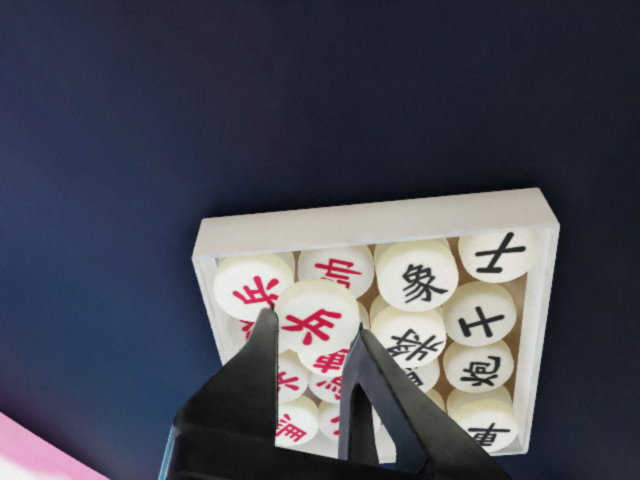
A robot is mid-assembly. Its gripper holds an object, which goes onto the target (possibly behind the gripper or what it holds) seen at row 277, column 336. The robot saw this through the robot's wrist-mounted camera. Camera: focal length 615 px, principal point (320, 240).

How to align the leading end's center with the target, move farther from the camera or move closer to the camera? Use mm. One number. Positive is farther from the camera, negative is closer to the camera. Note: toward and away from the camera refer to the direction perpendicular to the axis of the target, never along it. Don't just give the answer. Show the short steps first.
Leading end at (316, 308), target at (336, 277)
Gap along the axis ≈ 18.4 mm
Pushed straight on, it lands at (316, 271)
Its miss has a component of 5.7 px closer to the camera
Scale that way ≈ 2.28 px/mm
Offset = 5.7 / 2.28 = 2.5 mm
Answer: 2.5

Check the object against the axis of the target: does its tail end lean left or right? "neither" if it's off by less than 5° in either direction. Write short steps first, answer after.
Leading end at (316, 308)
10 mm back along its center line: (316, 330)
If it were straight, that would be at (316, 330)
The difference has a component of 0.4 px right
At about 3.29 px/mm, that's 0.4 / 3.29 = 0.1 mm
Its tail end leans asin(0.1 / 10) = 1° that way, so its leading end points left
Answer: neither

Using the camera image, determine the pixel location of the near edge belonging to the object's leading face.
(315, 275)

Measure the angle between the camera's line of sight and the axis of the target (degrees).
39°

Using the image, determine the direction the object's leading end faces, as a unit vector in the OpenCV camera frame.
[-0.01, -0.58, 0.81]

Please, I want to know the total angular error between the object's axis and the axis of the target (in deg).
1°
